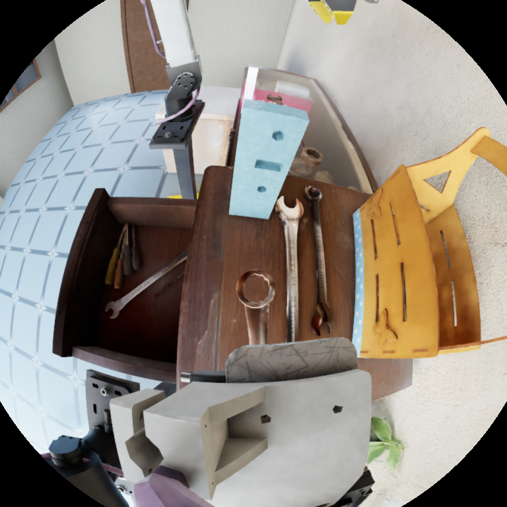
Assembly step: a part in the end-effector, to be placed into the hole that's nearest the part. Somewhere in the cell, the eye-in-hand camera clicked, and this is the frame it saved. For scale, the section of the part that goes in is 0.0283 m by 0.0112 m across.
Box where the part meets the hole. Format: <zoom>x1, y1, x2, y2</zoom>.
<zoom>120, 80, 360, 320</zoom>
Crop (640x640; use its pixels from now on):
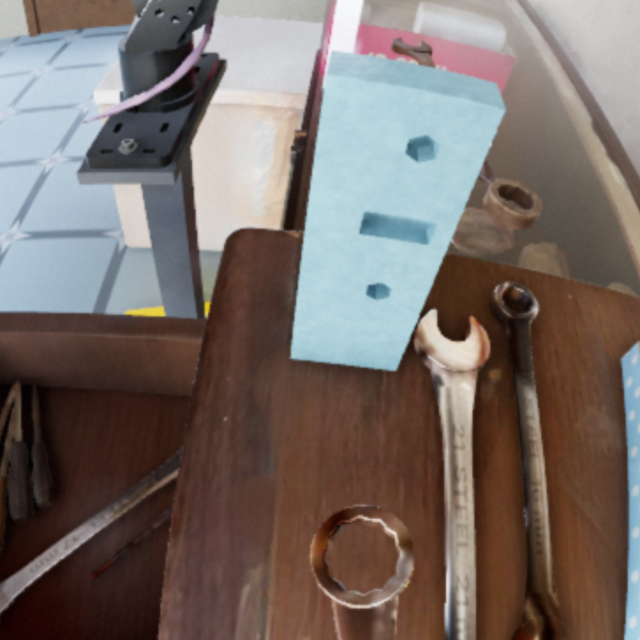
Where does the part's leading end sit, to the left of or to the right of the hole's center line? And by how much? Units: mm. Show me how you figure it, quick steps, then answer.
Leading end at (361, 507), hole at (397, 228)
Gap along the axis ≈ 118.7 mm
Pushed straight in, it lands at (371, 227)
Its miss has a component of 26.4 px to the left
Scale that way ≈ 2.46 px/mm
Offset = 26.4 / 2.46 = 10.7 mm
Final answer: 10.7 mm left
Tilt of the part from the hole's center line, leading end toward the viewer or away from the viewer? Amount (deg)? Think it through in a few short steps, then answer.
If it were straight, the part would be seen about 71° from end-on
It's seen about 80° from end-on
Its rear end leans 80 - 71 = 9° away from the viewer, so its leading end points toward the viewer
Final answer: 9° toward
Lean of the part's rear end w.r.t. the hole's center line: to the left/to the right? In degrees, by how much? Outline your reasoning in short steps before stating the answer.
Leading end at (361, 507)
30 mm back along its center line: (365, 609)
If it were straight, that would be at (357, 608)
The difference has a component of 7.6 px to the right
At about 3.54 px/mm, that's 7.6 / 3.54 = 2.1 mm
Its rear end leans asin(2.1 / 30) = 4° that way, so its leading end points to the left
Final answer: 4° right
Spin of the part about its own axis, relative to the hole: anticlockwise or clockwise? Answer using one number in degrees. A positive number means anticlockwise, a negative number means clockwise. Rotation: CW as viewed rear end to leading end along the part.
15
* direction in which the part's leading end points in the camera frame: [-0.04, -0.97, 0.25]
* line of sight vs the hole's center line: 42°
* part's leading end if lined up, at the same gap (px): (397, 508)
